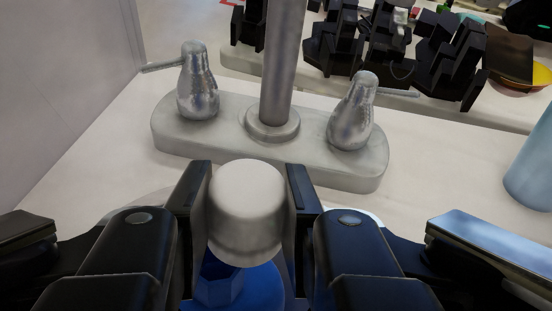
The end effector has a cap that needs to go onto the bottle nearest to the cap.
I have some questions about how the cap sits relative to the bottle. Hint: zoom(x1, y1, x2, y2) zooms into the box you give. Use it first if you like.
zoom(150, 131, 330, 311)
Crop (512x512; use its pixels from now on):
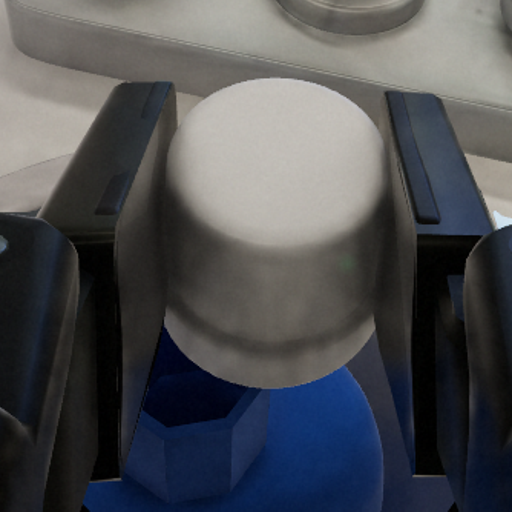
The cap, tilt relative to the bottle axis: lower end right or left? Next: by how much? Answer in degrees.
0°
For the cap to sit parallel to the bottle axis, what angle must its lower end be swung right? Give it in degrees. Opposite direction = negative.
0
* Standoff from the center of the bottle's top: 14.2 mm
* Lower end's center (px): (271, 283)
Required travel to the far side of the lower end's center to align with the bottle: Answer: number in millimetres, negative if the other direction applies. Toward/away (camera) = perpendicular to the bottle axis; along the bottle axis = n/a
-1.3
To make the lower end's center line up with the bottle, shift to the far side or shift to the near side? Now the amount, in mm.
1.3 mm to the near side
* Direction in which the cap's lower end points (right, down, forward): [-0.10, 0.69, 0.72]
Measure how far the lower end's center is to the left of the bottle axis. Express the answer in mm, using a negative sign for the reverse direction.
-9.5
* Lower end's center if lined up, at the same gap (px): (185, 295)
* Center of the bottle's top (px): (188, 359)
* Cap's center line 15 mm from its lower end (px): (276, 203)
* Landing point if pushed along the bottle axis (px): (267, 346)
